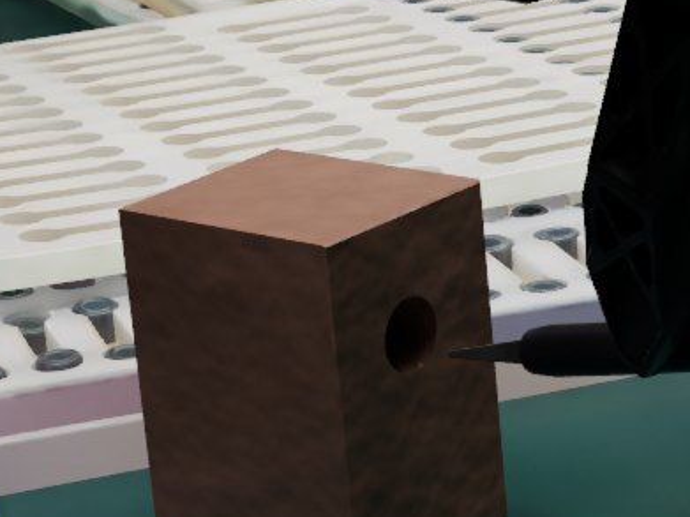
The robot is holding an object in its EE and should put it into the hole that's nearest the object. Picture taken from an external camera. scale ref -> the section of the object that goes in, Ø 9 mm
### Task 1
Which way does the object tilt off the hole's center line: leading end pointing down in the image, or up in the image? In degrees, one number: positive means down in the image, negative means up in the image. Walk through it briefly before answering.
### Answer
Leading end at (450, 354)
30 mm back along its center line: (563, 350)
If it were straight, that would be at (586, 381)
The difference has a component of 26.3 px up in the image
At about 5.92 px/mm, that's 26.3 / 5.92 = 4.4 mm
Its rear end leans asin(4.4 / 30) = 8° that way, so its leading end points down in the image
Final answer: 8

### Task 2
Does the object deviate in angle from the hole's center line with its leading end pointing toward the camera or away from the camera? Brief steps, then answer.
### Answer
If it were straight, the object would be seen about 51° from end-on
It's seen about 39° from end-on
Its rear end leans 51 - 39 = 12° toward the camera, so its leading end points away from the camera
Final answer: Away

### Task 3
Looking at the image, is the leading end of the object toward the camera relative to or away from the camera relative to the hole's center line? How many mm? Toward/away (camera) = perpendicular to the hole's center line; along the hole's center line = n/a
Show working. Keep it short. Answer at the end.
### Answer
Leading end at (450, 354), hole at (411, 334)
Gap along the axis ≈ 10.2 mm
Pushed straight in, it lands at (406, 345)
Its miss has a component of 2.0 px toward the camera
Scale that way ≈ 3.56 px/mm
Offset = 2.0 / 3.56 = 0.6 mm
Final answer: 0.6 mm toward

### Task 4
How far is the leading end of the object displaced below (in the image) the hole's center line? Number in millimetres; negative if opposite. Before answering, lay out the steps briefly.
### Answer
Leading end at (450, 354), hole at (411, 334)
Gap along the axis ≈ 10.2 mm
Pushed straight in, it lands at (406, 345)
Its miss has a component of 11.0 px down in the image
Scale that way ≈ 5.6 px/mm
Offset = 11.0 / 5.6 = 2.0 mm
Final answer: 2.0
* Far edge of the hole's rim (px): (435, 339)
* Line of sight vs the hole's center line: 51 deg
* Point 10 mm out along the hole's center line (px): (454, 343)
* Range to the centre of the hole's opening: 55.0 cm
